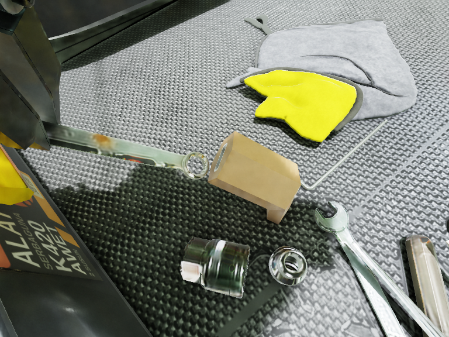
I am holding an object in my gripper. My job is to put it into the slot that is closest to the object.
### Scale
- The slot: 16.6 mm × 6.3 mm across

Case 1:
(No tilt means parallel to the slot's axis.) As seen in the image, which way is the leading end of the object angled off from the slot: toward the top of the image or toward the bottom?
top

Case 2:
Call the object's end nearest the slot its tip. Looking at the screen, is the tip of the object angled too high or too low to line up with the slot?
Too high

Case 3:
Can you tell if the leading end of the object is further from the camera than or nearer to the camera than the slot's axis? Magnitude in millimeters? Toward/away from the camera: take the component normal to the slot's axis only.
Hard to tell from this view: somewhere between 4 mm nearer and 7 mm further. A closer look or another angle would help.

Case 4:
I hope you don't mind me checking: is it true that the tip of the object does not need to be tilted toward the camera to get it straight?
No

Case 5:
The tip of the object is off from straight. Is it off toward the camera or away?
away

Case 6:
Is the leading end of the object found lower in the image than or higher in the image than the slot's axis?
Lower

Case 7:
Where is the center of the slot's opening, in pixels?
(220, 157)

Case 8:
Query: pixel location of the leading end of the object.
(208, 168)

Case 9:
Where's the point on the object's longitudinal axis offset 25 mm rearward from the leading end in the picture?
(166, 158)

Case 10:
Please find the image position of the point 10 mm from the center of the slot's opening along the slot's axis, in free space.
(205, 149)

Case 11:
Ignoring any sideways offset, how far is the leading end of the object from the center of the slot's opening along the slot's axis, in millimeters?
3 mm

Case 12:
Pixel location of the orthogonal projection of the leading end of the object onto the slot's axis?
(216, 155)

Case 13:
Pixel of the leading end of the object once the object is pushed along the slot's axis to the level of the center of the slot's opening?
(212, 170)

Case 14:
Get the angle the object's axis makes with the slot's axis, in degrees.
14
